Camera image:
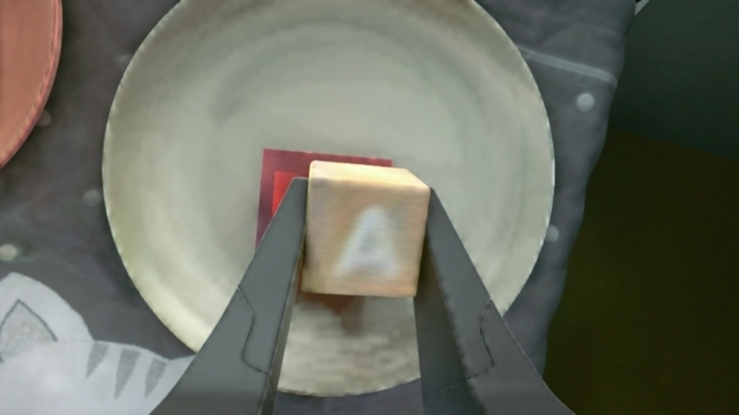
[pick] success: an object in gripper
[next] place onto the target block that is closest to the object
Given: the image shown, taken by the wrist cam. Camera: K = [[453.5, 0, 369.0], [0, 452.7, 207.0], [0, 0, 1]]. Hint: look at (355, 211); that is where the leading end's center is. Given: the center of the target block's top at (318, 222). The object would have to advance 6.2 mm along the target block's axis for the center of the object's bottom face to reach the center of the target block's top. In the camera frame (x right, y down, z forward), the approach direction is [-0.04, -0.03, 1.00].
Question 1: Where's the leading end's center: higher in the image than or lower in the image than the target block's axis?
higher
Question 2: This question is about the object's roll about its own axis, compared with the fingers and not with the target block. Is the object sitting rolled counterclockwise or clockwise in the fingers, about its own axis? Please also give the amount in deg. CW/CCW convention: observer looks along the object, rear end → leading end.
clockwise, 1 degree
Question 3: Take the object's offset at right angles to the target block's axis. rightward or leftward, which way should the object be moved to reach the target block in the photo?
leftward
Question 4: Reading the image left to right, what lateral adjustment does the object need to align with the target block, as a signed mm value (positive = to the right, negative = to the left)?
-11.5 mm
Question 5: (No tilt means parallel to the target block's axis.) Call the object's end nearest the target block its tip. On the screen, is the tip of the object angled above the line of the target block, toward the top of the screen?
Yes
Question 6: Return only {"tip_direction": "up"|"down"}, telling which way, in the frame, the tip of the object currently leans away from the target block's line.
{"tip_direction": "up"}
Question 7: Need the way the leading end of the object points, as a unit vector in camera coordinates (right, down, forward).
[-0.11, -0.24, 0.97]
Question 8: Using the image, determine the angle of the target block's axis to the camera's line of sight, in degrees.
5 degrees
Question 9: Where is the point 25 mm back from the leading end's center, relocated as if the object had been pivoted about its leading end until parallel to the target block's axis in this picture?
(356, 215)
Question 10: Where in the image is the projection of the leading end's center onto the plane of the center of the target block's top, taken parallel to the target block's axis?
(355, 211)
